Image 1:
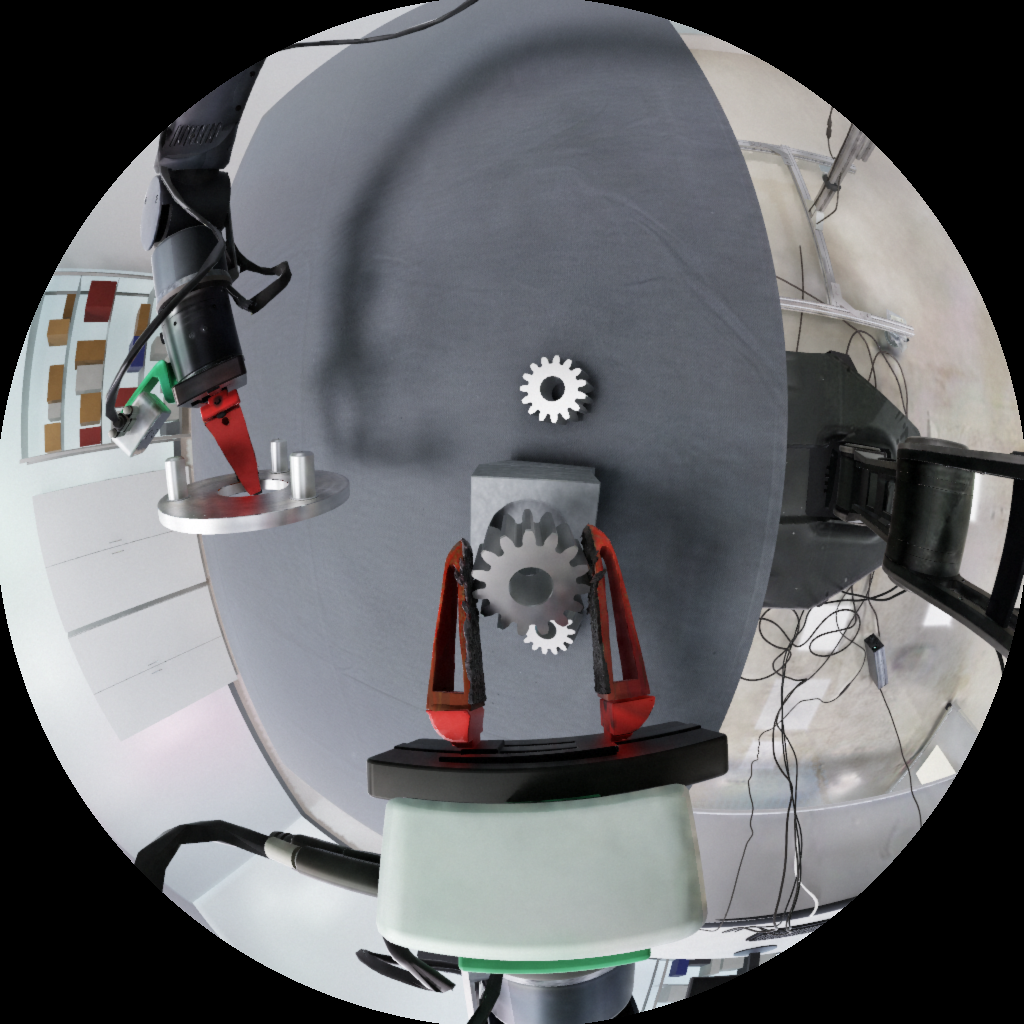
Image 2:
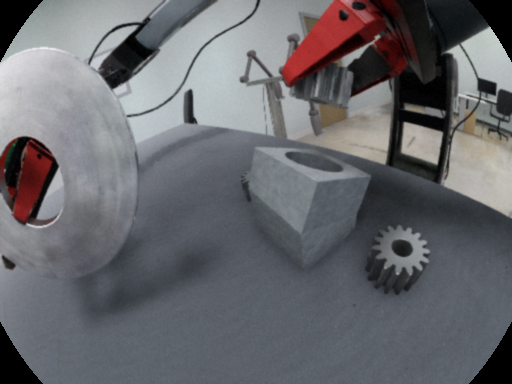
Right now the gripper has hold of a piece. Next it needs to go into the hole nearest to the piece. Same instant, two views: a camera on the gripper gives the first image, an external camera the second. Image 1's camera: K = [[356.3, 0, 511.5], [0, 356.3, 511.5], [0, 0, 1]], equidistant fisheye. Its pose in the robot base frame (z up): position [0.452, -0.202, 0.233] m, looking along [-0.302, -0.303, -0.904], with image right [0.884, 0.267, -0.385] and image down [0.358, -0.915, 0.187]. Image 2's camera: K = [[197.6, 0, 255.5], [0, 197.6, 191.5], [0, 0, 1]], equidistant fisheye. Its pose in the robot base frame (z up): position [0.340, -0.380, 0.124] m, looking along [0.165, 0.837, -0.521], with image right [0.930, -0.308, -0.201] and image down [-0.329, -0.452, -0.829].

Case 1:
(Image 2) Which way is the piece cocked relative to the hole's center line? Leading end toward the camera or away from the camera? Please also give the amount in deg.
1.4 degrees toward
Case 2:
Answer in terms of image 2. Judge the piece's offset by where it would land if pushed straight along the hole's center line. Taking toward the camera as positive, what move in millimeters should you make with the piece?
5.2 mm
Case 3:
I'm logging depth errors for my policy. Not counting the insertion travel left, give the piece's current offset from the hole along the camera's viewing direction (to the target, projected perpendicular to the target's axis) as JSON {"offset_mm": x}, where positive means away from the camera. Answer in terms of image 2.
{"offset_mm": 5.2}
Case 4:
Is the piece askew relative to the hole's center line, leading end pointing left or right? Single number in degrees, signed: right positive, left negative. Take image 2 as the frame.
+0.7
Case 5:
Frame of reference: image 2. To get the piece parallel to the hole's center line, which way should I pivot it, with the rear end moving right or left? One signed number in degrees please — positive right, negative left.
+0.7
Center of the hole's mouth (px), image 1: (527,538)
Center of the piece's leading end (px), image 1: (529,558)
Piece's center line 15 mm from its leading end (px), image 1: (530,574)
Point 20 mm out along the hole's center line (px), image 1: (528,554)
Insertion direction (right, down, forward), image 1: [0.04, -0.30, 0.95]
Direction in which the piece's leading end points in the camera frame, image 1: [0.02, -0.28, 0.96]
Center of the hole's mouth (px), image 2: (314,160)
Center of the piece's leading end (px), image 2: (318,101)
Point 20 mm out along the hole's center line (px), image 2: (320,133)
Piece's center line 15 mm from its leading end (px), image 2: (322,81)
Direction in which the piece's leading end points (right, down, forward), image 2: [-0.15, 0.90, 0.40]
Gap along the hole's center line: 41.7 mm
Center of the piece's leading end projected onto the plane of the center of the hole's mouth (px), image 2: (306,157)
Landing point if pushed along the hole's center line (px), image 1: (528,524)
